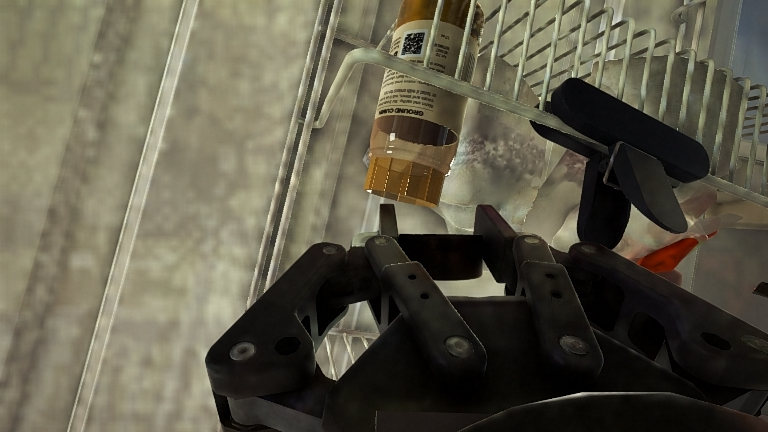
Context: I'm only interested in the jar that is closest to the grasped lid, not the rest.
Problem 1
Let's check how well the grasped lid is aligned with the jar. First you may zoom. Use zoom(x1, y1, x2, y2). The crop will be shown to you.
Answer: zoom(300, 70, 610, 380)
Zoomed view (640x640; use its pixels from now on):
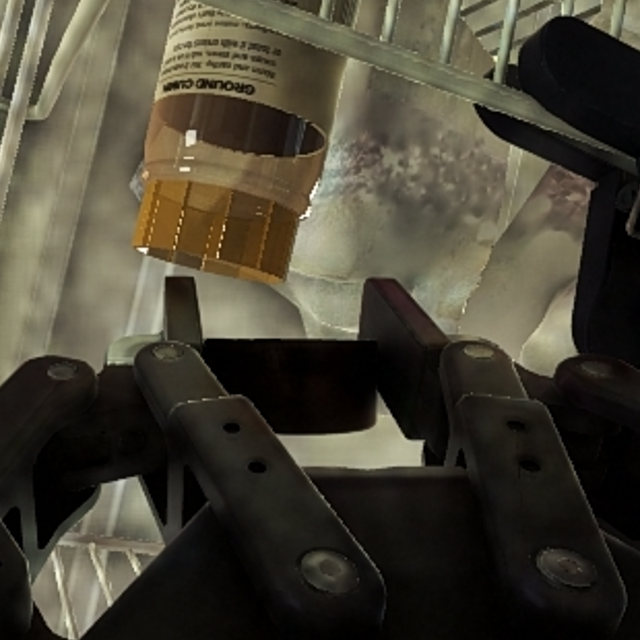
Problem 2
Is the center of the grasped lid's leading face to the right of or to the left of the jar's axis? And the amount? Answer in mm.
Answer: Right, 20.6 mm
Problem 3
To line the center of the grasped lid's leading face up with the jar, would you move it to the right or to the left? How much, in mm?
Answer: Left, 20.6 mm
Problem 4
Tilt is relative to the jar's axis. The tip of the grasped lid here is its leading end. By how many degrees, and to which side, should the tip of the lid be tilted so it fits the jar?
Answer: 12° to the right
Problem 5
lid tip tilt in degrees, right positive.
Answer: -12
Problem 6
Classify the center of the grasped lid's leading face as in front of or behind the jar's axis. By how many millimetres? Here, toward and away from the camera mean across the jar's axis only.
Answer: Can't tell exactly from this view: somewhere between 13.0 mm in front and 5.0 mm behind. I'd look again from closer, or from another side.
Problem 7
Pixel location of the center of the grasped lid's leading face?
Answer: (280, 339)
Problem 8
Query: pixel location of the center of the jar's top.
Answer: (208, 265)
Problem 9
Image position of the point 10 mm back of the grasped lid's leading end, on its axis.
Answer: (280, 381)
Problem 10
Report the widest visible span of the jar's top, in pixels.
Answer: 157 px
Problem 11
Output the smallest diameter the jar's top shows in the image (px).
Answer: 16 px
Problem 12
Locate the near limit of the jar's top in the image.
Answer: (205, 256)
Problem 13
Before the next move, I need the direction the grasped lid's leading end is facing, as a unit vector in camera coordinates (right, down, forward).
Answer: [0.01, -1.00, 0.05]
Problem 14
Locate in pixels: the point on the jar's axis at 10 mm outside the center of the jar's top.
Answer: (199, 305)
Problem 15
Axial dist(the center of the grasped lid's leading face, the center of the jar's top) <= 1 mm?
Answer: No
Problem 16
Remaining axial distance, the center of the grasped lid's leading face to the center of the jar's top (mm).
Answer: 13.7 mm
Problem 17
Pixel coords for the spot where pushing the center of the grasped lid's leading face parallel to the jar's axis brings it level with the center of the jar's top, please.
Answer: (292, 282)
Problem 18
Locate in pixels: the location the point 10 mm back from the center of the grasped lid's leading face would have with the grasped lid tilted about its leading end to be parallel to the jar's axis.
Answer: (271, 380)
